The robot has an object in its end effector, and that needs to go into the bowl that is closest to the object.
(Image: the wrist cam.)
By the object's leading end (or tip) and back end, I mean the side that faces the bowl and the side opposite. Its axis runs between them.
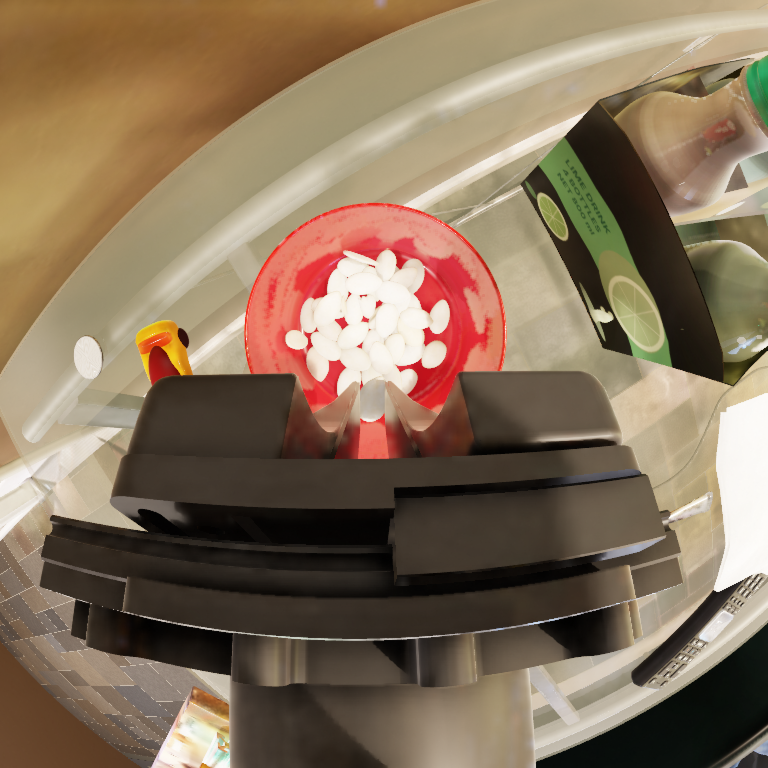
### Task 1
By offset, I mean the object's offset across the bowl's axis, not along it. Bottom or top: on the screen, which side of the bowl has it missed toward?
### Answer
bottom

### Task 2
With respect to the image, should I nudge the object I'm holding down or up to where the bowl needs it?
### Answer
up

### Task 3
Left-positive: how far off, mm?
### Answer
-1.6 mm

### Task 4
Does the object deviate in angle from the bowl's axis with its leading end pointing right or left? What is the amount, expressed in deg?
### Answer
Unclear from this view: probably between 18° left and 12° right. A closer look or another angle would help.

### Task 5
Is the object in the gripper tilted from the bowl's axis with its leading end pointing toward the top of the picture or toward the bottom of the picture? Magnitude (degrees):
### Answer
Hard to tell from this view: somewhere between 9° up and 21° down. I'd look again from closer, or from another side.
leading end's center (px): (373, 398)
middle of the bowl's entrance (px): (372, 336)
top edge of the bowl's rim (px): (372, 205)
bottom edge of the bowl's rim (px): (373, 461)
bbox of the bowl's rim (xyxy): [247, 206, 503, 461]
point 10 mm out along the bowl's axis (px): (370, 338)
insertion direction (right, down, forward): [0.04, -0.20, 0.98]
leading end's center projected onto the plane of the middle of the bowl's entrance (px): (376, 390)
